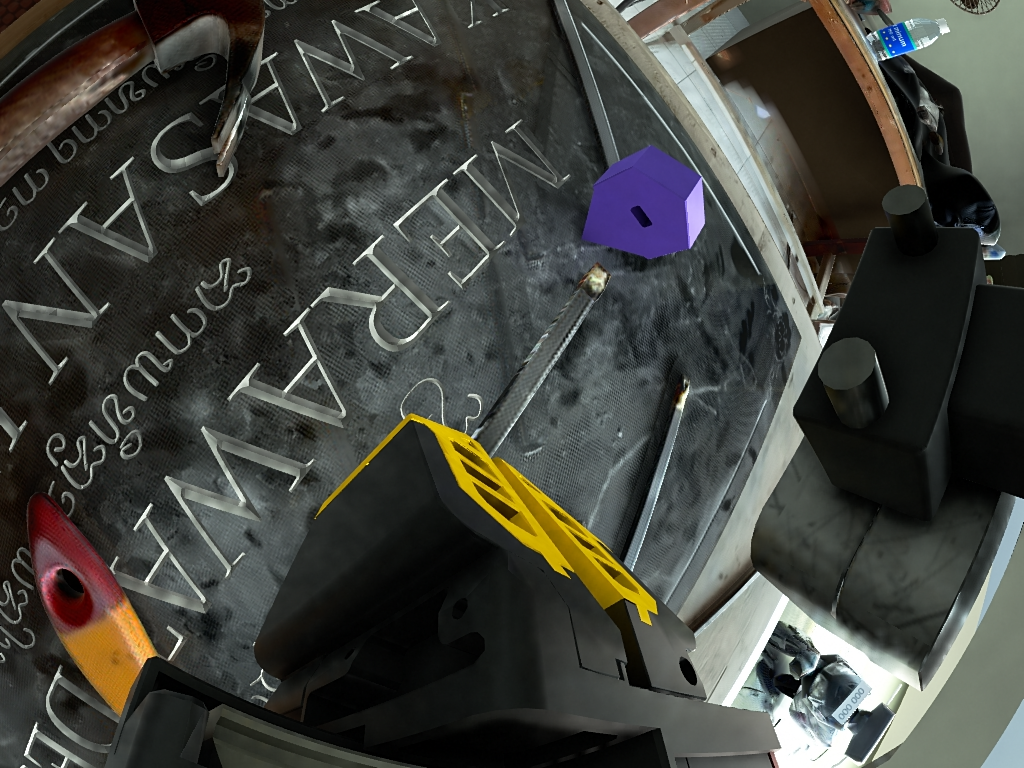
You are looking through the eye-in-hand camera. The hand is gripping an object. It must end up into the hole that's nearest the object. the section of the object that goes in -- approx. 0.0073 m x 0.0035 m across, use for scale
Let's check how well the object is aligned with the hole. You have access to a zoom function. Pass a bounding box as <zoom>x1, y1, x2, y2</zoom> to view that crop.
<zoom>510, 140, 720, 350</zoom>
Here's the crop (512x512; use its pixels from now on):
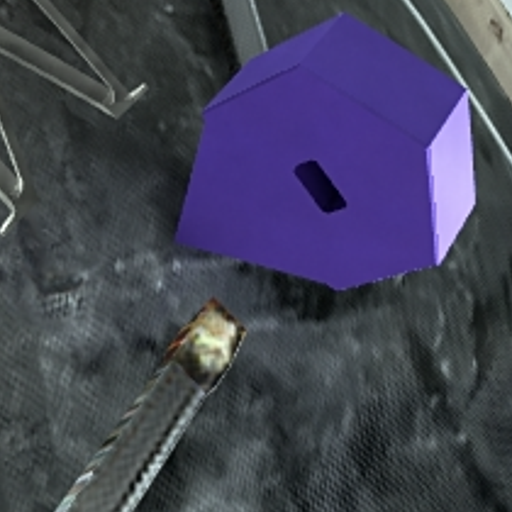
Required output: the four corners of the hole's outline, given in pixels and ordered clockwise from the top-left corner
(289, 167), (314, 158), (349, 206), (324, 214)
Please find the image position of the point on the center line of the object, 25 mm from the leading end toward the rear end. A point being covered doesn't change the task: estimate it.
(124, 466)
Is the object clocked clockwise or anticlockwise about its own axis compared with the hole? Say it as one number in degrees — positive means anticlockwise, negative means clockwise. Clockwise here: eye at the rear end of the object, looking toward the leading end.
3.4
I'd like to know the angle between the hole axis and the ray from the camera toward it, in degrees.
44.7°
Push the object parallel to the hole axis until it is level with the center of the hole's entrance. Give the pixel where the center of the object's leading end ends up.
(335, 170)
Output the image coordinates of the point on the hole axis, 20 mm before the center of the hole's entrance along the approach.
(258, 269)
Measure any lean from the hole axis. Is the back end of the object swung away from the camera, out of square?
Yes
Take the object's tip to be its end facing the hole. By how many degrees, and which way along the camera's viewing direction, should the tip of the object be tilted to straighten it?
7.9° away from the camera
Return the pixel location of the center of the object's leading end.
(229, 313)
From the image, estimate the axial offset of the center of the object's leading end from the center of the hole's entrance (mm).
33 mm
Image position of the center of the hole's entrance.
(319, 187)
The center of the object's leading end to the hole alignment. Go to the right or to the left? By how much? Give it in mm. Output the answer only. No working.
0 mm
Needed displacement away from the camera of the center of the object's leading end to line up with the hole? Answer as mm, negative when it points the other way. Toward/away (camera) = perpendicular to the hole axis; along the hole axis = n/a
5
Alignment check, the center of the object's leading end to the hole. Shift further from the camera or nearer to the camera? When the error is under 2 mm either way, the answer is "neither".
further
